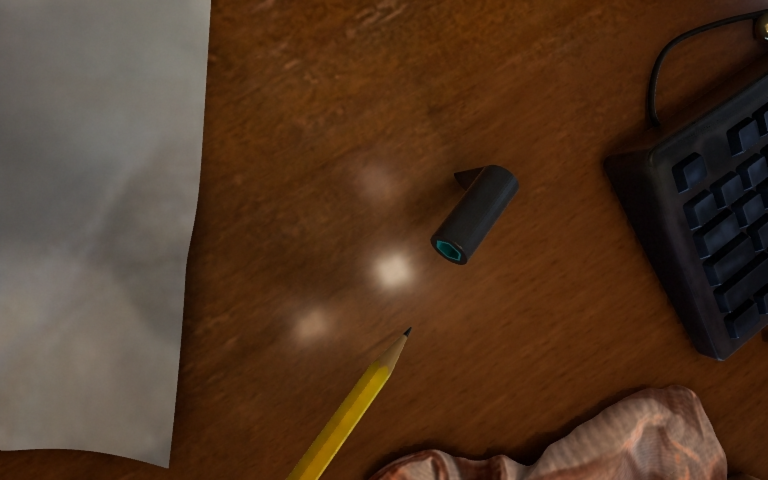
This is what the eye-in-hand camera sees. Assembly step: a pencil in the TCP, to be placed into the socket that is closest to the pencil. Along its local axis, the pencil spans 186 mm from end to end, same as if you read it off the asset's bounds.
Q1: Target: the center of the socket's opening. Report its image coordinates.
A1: x=448, y=250
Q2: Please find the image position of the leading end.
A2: x=411, y=327
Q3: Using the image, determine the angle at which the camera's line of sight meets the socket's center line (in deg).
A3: 66°
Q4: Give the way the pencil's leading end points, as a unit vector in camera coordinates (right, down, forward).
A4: [0.57, -0.65, 0.50]
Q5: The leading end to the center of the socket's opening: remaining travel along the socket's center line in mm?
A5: 34.4 mm
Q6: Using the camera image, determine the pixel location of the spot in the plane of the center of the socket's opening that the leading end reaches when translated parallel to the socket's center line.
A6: x=462, y=256
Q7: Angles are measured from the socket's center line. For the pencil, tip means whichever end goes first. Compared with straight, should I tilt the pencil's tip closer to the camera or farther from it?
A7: Closer to the camera.
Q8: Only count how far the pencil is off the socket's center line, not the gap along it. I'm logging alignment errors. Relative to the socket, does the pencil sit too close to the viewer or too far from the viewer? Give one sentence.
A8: It sits too close to the viewer.
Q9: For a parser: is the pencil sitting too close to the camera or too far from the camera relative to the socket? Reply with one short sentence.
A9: It is too close to the camera.
